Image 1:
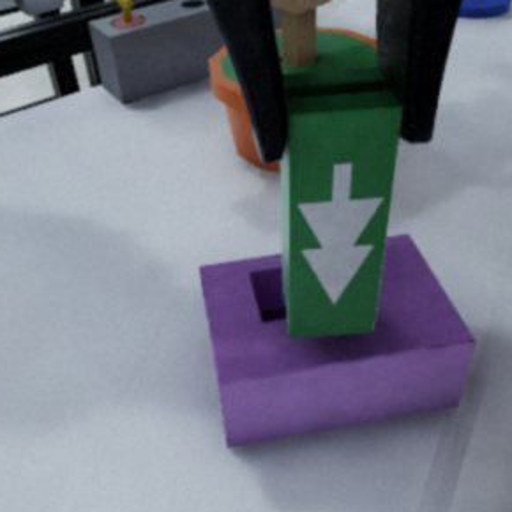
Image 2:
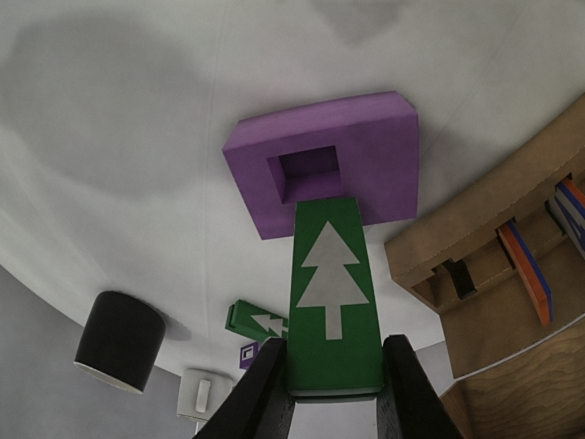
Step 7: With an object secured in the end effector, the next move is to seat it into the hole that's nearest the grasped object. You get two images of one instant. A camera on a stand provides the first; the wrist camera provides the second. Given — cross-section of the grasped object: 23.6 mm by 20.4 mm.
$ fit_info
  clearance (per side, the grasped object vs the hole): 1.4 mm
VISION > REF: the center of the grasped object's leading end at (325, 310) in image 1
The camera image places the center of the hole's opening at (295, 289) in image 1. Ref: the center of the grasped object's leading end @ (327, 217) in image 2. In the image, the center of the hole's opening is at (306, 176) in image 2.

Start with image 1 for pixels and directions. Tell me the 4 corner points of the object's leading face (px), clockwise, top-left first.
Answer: (282, 289), (358, 283), (374, 334), (289, 340)
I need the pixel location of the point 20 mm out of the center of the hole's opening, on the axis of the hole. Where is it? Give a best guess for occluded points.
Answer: (294, 242)
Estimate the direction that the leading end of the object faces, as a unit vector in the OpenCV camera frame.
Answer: [0.06, 0.77, 0.63]
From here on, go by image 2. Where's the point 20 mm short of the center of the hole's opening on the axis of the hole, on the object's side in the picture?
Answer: (305, 209)
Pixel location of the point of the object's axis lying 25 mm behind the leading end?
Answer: (330, 265)
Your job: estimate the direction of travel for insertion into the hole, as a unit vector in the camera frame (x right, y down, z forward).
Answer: [0.06, -0.67, 0.74]
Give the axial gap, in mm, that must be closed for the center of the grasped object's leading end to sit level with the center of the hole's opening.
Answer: 6 mm
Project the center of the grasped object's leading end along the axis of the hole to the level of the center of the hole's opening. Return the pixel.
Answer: (326, 207)
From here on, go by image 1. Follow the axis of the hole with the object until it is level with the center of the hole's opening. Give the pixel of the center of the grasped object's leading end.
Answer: (325, 325)
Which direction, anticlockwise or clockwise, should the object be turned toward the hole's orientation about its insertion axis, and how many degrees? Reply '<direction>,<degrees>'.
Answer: anticlockwise,6.3
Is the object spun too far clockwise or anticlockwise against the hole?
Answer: clockwise
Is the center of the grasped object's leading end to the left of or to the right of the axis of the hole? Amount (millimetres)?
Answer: 9 mm right
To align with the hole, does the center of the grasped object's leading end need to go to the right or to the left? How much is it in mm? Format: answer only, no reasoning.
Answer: 9 mm left
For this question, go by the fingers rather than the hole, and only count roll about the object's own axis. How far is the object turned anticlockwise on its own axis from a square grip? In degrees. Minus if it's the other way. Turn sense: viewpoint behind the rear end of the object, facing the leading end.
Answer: -0.6
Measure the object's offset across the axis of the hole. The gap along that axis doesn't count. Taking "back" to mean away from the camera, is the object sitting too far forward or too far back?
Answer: too far forward
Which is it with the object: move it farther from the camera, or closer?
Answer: Move it farther from the camera, 15 mm.
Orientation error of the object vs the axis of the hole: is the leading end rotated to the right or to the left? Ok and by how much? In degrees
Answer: 0.6 degrees left
